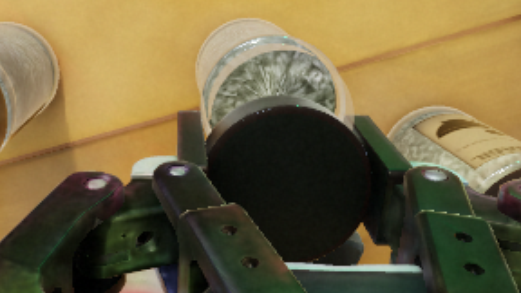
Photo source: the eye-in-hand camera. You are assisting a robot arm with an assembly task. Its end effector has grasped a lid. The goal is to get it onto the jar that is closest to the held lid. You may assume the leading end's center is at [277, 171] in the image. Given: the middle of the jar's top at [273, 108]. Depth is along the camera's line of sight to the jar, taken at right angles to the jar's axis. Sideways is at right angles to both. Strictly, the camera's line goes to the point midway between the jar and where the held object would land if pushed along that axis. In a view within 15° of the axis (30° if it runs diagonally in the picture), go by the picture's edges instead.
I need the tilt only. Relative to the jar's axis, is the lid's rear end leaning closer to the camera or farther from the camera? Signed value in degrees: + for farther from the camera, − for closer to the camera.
+1

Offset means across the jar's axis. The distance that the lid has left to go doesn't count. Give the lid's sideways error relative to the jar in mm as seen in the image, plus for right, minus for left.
-8.0 mm

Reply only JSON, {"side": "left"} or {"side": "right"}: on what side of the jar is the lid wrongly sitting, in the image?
{"side": "left"}

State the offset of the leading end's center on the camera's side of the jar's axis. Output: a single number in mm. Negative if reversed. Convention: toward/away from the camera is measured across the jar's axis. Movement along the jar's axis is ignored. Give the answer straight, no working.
-12.1
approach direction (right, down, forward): [0.05, -0.22, 0.97]
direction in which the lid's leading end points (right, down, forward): [0.04, -0.23, 0.97]
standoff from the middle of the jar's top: 16.3 mm
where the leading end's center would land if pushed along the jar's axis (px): [268, 153]
